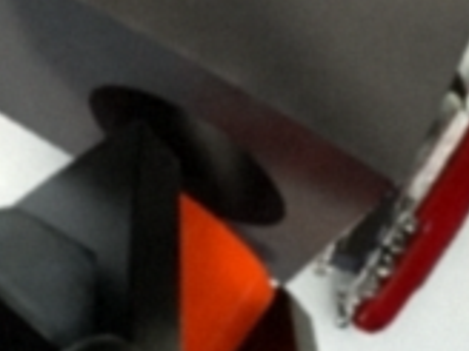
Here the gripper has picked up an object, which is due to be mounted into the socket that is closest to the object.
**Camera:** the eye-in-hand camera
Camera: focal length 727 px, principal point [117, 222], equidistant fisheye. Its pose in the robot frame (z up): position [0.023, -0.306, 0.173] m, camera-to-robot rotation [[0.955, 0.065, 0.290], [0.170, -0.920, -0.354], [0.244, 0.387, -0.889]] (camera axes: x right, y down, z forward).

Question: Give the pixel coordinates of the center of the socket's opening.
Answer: [184, 160]

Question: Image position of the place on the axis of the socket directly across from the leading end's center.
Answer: [156, 202]

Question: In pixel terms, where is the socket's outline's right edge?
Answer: [280, 222]

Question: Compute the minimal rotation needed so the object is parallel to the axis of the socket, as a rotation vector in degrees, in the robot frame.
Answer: [0, 2, 5]

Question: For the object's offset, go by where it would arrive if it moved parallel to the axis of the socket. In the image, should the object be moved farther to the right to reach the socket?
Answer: No

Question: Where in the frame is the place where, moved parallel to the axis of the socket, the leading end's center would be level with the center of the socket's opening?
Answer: [212, 197]

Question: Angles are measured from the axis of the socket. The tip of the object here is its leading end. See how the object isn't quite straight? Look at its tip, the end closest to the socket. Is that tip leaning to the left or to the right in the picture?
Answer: Right

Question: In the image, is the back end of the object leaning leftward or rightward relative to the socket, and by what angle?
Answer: Leftward, 5°

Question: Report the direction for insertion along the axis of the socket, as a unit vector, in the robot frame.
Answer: [0.53, 0.76, -0.37]

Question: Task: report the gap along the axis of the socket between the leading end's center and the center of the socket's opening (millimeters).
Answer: 6.4 mm

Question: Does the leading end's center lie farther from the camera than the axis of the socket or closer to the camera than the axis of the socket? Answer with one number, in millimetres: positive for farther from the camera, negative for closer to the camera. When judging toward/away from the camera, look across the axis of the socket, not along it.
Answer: 6.3

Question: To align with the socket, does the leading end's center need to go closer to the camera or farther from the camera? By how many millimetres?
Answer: Closer, 6.3 mm

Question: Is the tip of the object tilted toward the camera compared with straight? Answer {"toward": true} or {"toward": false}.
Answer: {"toward": false}

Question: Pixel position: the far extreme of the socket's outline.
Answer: [168, 189]

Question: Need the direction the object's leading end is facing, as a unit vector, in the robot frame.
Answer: [0.60, 0.72, -0.36]

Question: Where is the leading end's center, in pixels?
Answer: [186, 237]

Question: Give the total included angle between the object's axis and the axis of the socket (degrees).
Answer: 5°
